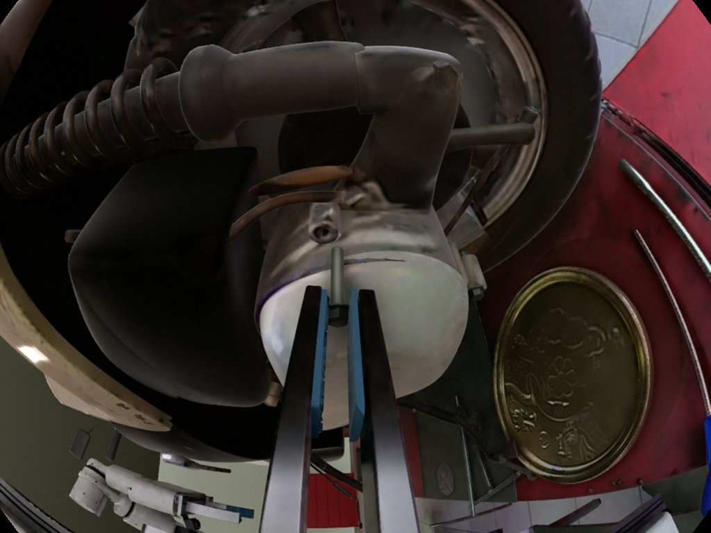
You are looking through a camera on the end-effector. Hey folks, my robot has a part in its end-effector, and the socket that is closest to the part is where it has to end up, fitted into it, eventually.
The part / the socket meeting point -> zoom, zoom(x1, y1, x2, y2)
zoom(280, 200, 380, 300)
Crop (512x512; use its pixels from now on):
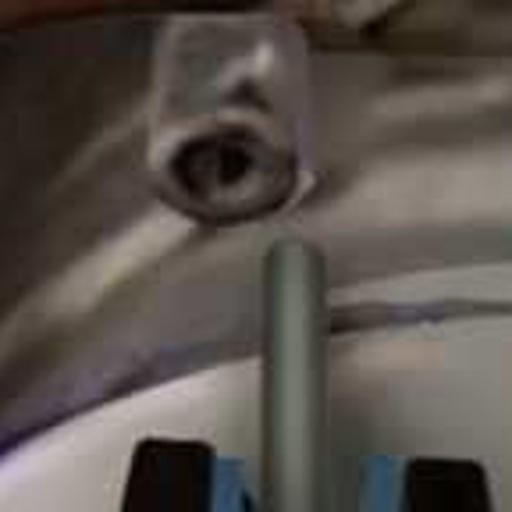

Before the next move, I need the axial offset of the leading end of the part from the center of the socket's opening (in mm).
7 mm

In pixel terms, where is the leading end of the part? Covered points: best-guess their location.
(294, 256)

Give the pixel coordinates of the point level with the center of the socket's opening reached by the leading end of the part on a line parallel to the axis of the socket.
(293, 205)

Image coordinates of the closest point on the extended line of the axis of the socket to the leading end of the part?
(221, 226)

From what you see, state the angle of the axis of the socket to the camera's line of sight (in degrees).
44 degrees

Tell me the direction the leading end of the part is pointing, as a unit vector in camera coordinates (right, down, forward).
[-0.04, -0.77, 0.64]

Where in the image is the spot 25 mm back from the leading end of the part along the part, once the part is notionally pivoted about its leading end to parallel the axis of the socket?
(297, 475)

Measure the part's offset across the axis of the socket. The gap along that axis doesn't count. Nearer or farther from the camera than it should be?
farther

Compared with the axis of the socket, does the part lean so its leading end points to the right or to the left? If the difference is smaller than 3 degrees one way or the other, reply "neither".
neither
